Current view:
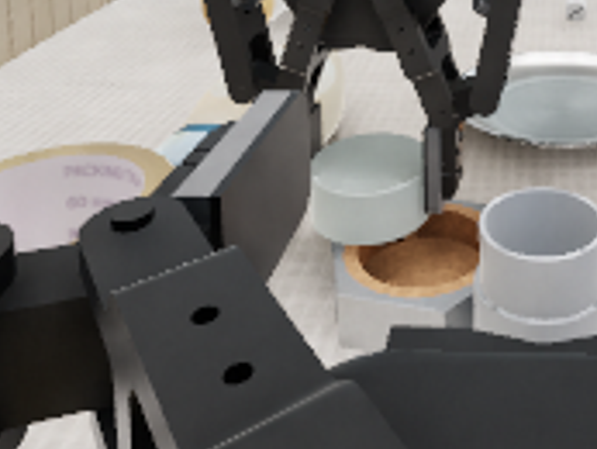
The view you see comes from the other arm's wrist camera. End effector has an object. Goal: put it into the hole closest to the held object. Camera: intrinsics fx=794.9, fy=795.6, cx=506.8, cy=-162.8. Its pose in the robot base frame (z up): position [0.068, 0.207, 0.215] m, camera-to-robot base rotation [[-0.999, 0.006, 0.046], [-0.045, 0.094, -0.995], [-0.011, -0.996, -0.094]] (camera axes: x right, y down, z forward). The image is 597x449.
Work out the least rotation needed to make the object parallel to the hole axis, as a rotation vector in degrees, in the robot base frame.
[1, 0, 0]
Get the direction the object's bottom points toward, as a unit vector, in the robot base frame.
[0.00, -0.01, -1.00]
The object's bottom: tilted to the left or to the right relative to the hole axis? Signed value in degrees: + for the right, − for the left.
0
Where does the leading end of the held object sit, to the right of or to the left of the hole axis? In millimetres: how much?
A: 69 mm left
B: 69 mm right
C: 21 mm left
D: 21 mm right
C
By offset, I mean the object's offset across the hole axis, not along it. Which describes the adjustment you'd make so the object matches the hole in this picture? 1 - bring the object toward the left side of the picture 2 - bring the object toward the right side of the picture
2
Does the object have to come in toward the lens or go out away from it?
in
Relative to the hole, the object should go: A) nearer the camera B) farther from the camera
A
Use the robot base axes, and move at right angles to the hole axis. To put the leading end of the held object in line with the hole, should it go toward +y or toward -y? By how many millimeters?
Can't tell exactly from this view: probably between 13 mm +y and 23 mm +y. I'd look again from closer, or from another side.
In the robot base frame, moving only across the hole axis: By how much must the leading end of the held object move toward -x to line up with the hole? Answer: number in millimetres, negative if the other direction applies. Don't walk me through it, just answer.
25
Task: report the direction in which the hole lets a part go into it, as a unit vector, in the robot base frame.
[0.00, 0.00, -1.00]
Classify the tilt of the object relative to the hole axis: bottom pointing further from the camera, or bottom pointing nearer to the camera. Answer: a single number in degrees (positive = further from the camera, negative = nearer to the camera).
1
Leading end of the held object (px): [372, 209]
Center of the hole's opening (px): [423, 245]
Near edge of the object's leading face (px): [371, 245]
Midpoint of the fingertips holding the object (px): [372, 190]
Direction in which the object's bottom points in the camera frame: [0.01, 0.99, 0.11]
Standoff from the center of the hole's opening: 4 mm
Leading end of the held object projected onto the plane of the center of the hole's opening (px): [372, 218]
